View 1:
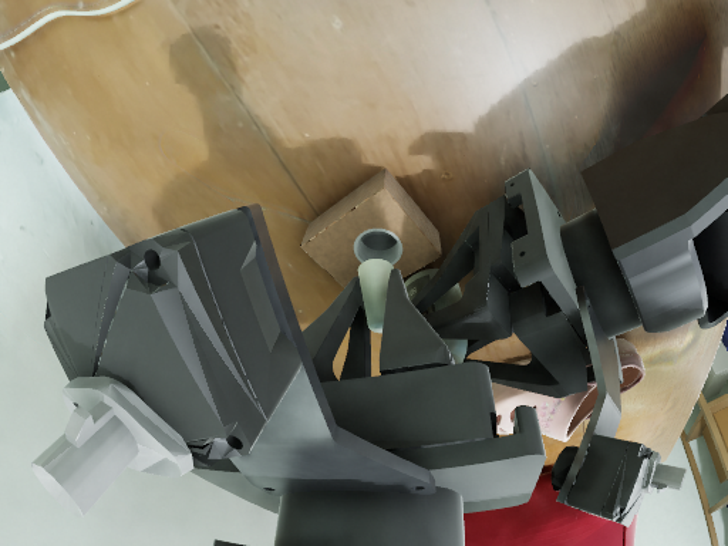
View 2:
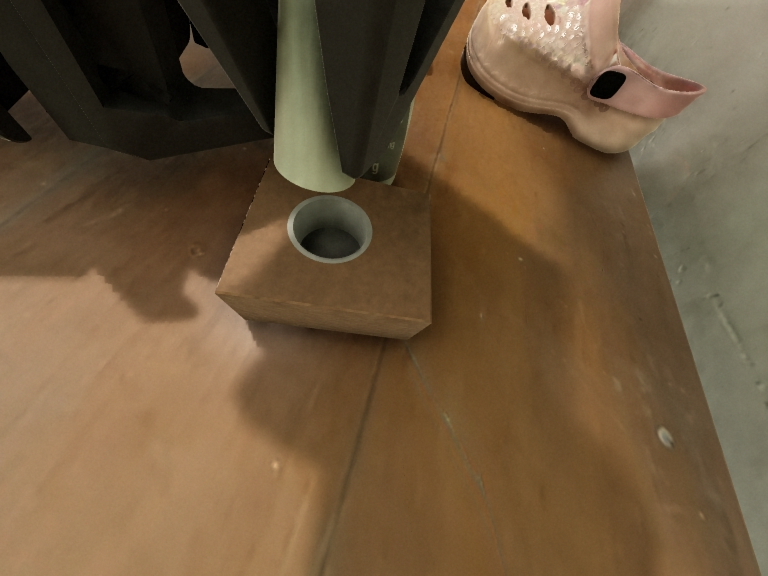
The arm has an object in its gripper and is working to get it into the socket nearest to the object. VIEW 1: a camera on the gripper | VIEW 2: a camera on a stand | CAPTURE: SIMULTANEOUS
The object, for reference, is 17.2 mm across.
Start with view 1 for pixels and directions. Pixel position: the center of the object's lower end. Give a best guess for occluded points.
[376, 270]
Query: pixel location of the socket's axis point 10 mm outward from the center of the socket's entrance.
[377, 260]
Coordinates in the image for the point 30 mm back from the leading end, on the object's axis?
[376, 324]
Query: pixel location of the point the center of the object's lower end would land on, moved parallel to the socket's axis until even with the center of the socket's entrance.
[378, 242]
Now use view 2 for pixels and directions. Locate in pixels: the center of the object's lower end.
[316, 168]
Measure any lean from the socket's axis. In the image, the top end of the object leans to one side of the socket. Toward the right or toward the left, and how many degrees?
Toward the right, 7°
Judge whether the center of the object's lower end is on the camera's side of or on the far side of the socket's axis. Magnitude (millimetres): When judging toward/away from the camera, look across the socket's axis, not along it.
Camera's side, 3 mm
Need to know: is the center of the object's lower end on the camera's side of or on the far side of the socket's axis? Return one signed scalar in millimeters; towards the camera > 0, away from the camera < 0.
+3
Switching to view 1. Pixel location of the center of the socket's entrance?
[378, 249]
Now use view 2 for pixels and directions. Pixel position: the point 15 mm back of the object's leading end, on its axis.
[323, 85]
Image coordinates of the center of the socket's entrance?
[331, 227]
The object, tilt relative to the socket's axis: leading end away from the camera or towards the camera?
Towards
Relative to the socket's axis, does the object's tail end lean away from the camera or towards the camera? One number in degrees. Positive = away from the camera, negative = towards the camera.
+11
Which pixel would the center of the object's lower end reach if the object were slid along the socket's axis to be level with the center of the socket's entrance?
[320, 233]
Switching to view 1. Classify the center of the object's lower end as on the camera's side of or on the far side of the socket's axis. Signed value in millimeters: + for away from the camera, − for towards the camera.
-4
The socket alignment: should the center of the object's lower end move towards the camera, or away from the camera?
Away
